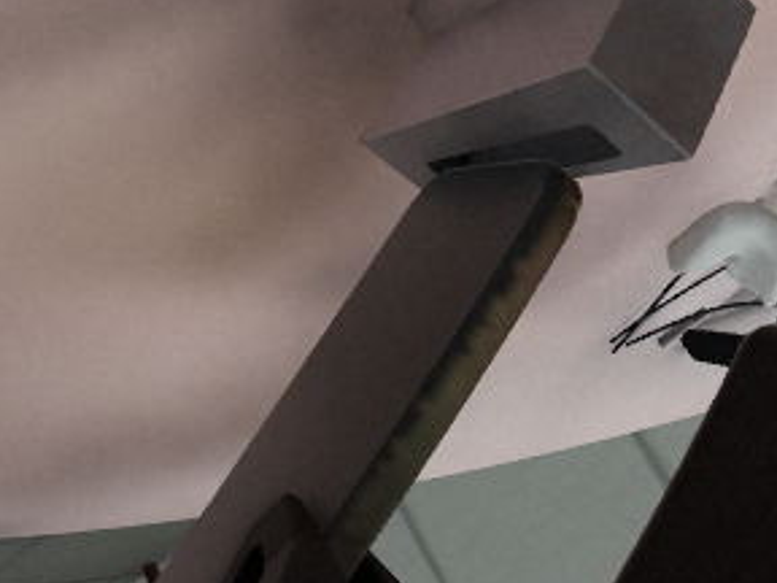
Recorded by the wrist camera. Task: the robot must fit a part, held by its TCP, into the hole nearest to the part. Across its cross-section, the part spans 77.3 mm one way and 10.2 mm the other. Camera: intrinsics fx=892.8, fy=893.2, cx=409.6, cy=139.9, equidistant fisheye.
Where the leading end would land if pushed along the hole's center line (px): (512,162)
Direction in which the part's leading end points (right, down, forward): [0.54, -0.80, 0.27]
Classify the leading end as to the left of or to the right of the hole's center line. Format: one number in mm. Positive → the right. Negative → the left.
0.5
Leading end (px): (506,172)
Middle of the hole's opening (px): (511,160)
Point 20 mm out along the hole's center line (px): (472,227)
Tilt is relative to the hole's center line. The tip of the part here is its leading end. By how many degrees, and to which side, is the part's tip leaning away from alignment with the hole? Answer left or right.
2.5 degrees, right
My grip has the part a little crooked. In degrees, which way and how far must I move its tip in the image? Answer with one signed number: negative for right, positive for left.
2.5°
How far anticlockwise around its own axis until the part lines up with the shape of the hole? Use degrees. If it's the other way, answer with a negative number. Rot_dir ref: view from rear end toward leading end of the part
-1.6
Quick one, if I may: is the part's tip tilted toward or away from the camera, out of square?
Toward
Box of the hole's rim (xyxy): [423, 123, 626, 187]
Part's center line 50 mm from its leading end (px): (395,344)
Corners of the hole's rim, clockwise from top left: (423,163), (589,123), (626,156), (454,187)
